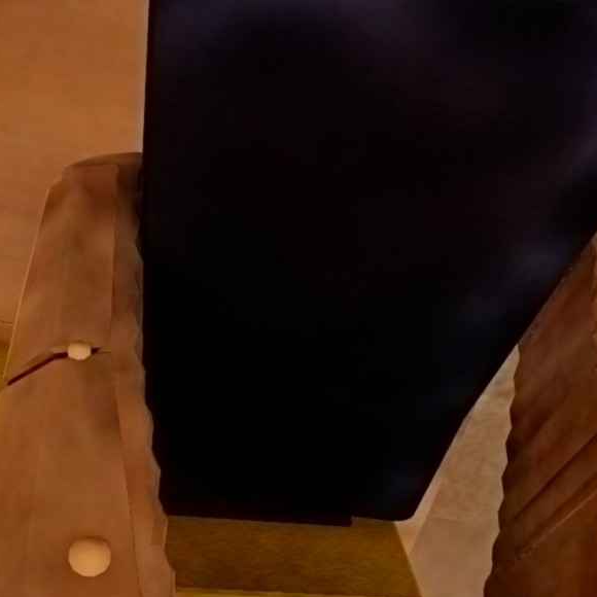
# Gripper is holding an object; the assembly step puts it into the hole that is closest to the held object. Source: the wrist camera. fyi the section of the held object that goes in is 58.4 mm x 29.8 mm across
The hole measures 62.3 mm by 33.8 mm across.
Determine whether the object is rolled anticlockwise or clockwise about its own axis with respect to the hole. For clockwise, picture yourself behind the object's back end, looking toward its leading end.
Clockwise

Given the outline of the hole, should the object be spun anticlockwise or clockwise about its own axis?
Anticlockwise

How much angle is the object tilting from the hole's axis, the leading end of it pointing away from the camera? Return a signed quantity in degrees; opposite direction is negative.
27

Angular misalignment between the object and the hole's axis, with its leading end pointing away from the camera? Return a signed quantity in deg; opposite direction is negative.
27

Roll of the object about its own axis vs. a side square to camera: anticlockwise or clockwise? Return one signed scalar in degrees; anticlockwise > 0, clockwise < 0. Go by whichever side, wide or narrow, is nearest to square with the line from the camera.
12

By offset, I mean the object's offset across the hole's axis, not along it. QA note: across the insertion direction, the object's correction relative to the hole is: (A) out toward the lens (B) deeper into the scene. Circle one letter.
B

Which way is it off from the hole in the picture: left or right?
Right

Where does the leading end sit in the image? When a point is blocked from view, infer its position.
(277, 448)

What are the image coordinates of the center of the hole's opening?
(190, 463)

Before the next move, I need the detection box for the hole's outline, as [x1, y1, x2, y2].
[44, 410, 337, 520]

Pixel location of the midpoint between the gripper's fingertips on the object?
(333, 228)

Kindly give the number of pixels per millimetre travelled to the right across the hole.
4.4

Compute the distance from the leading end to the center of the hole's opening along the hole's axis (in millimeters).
10.9 mm

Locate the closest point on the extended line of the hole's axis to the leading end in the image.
(197, 423)

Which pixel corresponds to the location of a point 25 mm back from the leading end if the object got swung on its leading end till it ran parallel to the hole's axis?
(301, 348)

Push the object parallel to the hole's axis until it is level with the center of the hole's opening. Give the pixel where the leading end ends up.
(268, 488)
